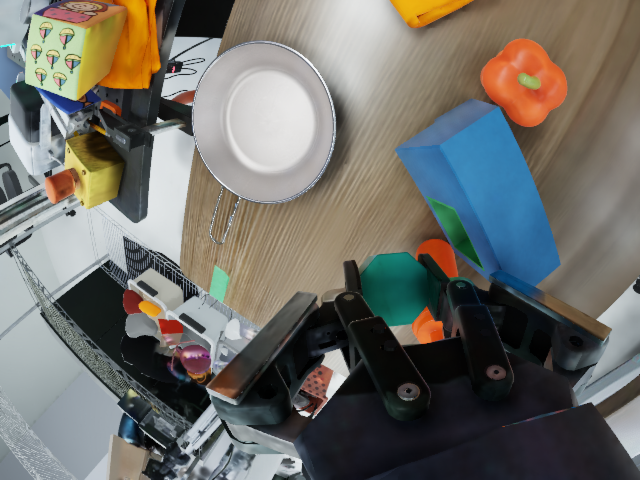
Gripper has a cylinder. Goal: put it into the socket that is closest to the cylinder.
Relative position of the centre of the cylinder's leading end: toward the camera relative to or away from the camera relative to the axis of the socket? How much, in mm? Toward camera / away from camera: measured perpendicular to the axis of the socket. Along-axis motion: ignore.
Can't tell exactly from this view: somewhere between 10.0 mm toward and 2.0 mm away. I'd look again from closer, or from another side.
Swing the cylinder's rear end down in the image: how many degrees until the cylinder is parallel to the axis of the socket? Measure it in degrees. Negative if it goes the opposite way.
-18
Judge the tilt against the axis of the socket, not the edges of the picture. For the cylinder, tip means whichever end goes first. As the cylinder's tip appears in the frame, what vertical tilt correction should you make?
Tip tilted down
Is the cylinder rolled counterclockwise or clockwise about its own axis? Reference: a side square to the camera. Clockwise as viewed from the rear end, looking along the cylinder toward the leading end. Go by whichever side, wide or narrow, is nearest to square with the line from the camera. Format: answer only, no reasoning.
Clockwise
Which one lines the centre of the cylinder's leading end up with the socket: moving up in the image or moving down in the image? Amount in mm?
Down, 0.2 mm
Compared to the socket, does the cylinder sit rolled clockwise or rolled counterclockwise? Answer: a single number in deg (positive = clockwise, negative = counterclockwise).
-16
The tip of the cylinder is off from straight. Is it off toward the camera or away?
away
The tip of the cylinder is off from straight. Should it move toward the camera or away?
toward
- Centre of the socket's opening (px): (454, 231)
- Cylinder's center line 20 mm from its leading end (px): (386, 288)
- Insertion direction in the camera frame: [0.82, -0.55, -0.17]
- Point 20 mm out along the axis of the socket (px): (427, 250)
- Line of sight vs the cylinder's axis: 81°
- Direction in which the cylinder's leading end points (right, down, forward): [0.65, -0.76, 0.03]
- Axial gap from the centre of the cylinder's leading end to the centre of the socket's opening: 32.8 mm
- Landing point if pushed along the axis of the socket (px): (455, 230)
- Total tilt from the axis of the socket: 19°
